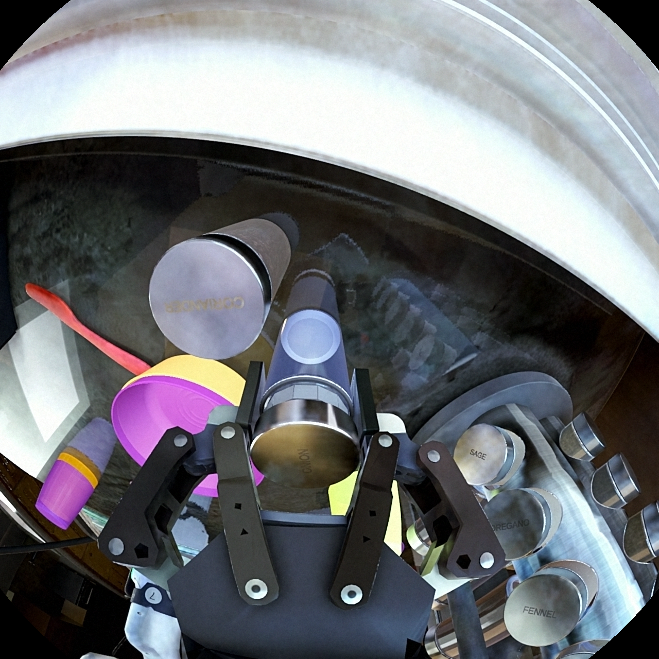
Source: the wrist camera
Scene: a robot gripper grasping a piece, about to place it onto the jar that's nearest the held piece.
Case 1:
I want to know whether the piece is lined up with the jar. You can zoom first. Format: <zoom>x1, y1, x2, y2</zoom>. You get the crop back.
<zoom>220, 340, 390, 510</zoom>
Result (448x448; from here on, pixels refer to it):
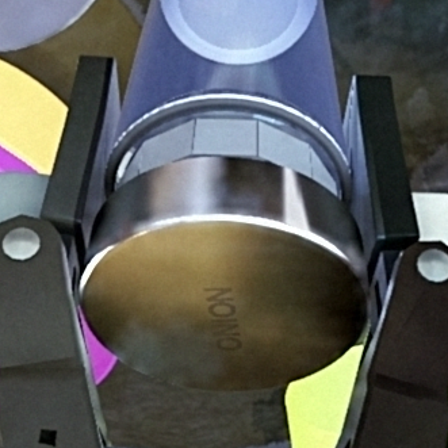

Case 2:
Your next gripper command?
It's lined up and straight, so guide it straight on.

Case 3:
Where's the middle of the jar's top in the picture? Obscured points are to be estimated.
(226, 239)

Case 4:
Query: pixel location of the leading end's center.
(226, 257)

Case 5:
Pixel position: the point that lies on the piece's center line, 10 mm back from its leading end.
(224, 305)

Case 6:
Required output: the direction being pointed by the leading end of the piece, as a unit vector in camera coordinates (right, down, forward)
[-0.03, -0.45, 0.89]

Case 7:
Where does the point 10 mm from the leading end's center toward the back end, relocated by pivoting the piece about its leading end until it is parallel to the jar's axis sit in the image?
(224, 305)

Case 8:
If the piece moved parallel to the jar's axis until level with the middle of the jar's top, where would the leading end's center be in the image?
(226, 240)

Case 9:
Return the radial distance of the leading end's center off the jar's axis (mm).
0
